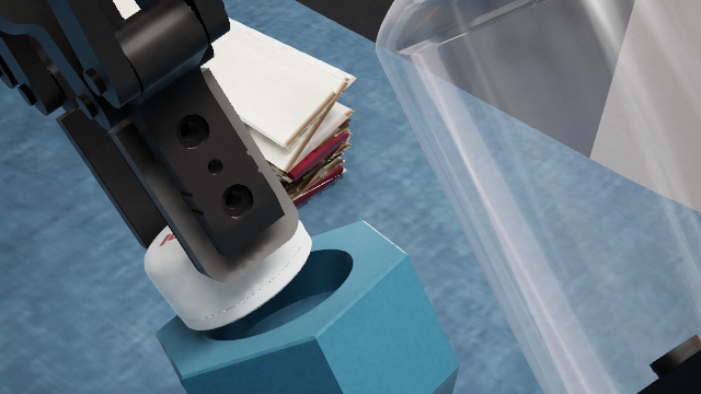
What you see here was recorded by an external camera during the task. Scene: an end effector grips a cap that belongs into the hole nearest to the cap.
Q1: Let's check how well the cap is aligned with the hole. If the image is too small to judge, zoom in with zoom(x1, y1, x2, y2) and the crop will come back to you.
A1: zoom(80, 54, 420, 394)
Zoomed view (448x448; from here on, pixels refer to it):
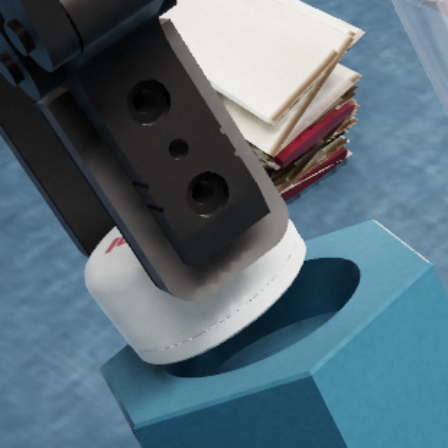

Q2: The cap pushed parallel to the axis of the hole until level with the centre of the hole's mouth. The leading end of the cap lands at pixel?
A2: (231, 318)

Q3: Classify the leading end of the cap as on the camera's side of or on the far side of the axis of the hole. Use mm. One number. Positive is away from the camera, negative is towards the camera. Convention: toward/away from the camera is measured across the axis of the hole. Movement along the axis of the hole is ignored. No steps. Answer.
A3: 5.0

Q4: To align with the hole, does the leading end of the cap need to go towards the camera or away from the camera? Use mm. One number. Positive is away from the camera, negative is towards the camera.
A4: -5.0

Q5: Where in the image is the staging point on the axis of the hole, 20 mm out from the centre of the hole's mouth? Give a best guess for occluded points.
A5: (205, 208)

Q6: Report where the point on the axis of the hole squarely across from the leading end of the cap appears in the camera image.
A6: (251, 299)

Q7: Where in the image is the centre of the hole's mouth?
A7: (259, 315)

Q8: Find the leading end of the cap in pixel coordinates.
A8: (223, 302)

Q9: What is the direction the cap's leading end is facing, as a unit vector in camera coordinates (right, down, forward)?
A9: [0.53, 0.79, 0.32]

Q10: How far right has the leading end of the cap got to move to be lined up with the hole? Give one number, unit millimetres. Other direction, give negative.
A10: 4.2

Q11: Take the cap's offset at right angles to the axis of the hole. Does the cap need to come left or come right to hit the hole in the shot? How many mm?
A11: Right, 4.2 mm

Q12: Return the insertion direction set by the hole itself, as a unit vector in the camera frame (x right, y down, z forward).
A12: [0.40, 0.86, 0.32]

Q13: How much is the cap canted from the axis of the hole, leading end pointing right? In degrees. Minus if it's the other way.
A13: 8

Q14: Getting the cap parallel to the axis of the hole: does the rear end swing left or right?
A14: right
